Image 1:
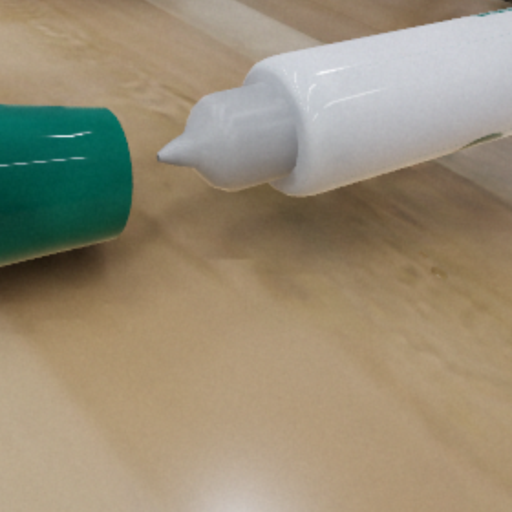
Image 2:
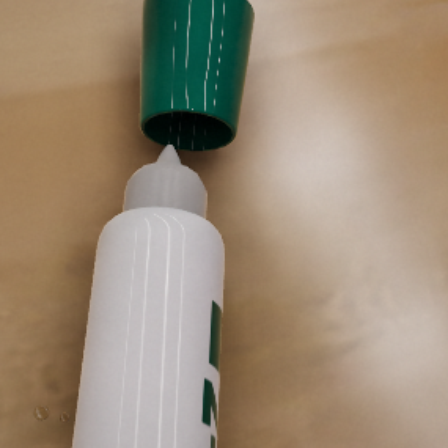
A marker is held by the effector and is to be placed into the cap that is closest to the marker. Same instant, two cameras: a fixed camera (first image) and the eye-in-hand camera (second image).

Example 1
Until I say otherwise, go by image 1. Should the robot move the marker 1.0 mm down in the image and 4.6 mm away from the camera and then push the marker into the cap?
Not yet. Tilt the marker's rear end 8° down in the image and 7° away from the camera, pivoting on its leading end. Then make that move, and guide it straight in.
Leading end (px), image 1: [158, 157]
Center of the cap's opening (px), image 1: [107, 171]
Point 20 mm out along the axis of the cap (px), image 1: [249, 156]
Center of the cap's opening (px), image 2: [188, 131]
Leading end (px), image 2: [169, 146]
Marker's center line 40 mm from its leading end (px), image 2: [148, 407]
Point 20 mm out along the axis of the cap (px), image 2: [177, 255]
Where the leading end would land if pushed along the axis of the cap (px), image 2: [172, 119]
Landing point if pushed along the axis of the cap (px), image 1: [121, 161]
